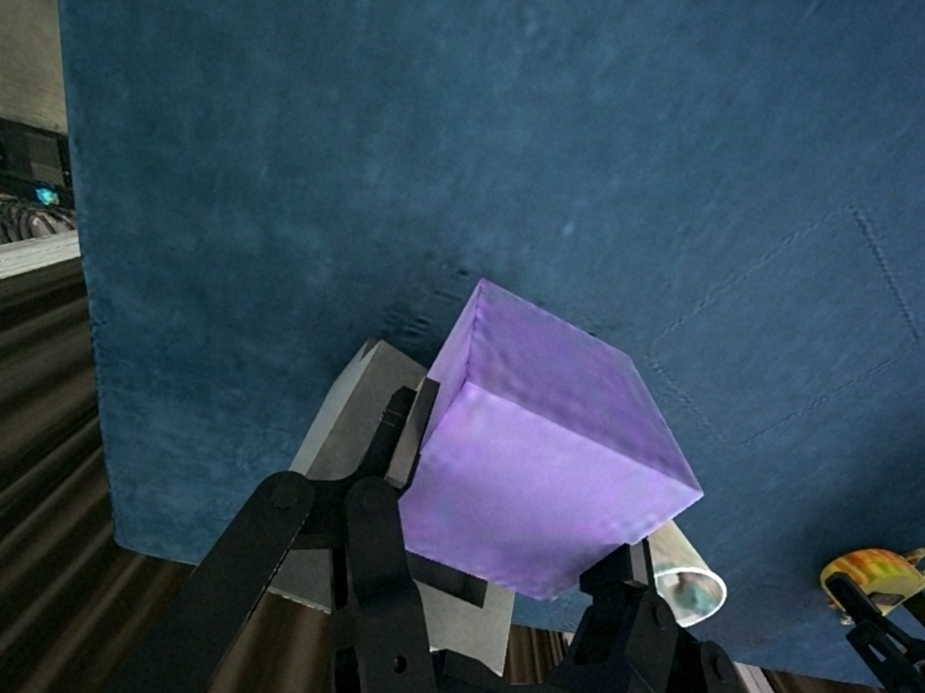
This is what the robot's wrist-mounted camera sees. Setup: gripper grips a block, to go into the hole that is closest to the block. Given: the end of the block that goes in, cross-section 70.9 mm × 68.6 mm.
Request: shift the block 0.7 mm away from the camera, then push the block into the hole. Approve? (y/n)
No. Swing the block's rear end 24.0 degrees down in the image, pivoting on its leading end. Then make that move, and slide it straight in.

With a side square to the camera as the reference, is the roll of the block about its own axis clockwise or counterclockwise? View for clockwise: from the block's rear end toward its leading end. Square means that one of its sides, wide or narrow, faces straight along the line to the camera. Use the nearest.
Counterclockwise

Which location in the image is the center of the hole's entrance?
(441, 495)

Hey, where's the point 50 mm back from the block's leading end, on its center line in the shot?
(533, 410)

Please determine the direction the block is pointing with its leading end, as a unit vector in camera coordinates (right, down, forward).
[-0.45, 0.74, 0.50]

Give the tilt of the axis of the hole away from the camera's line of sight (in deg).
32.8 degrees

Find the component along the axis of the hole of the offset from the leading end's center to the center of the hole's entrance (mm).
23.7 mm

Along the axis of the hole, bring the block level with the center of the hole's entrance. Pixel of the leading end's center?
(439, 495)
